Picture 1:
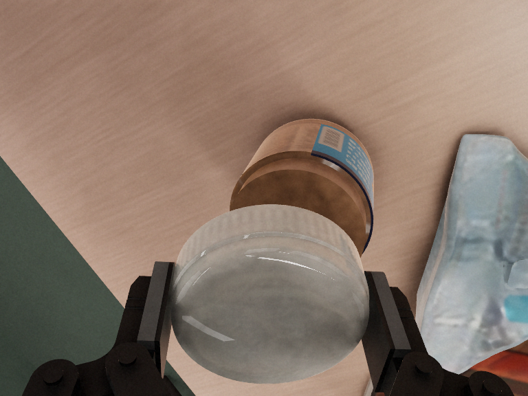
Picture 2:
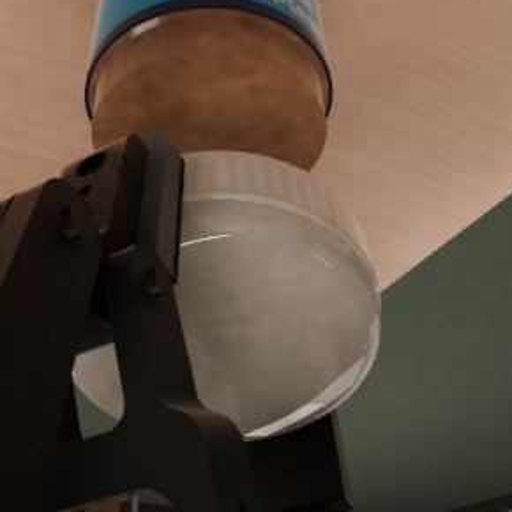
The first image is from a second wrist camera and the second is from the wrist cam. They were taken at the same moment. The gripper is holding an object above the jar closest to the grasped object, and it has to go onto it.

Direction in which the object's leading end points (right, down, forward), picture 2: [0.02, -0.59, 0.81]
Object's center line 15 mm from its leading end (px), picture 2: (216, 322)
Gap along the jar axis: 37.6 mm
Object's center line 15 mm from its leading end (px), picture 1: (270, 308)
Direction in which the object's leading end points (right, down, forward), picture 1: [-0.03, -0.58, 0.82]
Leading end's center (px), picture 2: (215, 274)

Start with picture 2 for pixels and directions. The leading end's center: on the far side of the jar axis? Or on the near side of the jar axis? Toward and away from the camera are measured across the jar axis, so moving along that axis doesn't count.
Far side

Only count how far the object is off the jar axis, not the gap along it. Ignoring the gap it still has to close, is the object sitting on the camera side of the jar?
No
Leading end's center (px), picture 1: (268, 278)
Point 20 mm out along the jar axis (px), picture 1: (287, 257)
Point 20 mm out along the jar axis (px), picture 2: (209, 203)
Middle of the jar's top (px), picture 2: (208, 142)
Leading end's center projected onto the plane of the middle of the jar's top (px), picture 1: (285, 229)
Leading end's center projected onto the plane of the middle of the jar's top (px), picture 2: (212, 153)

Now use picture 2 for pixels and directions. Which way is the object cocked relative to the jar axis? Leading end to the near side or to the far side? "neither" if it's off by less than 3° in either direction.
Far side

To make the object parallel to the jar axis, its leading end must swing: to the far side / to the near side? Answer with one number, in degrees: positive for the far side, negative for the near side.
-16
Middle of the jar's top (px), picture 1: (294, 233)
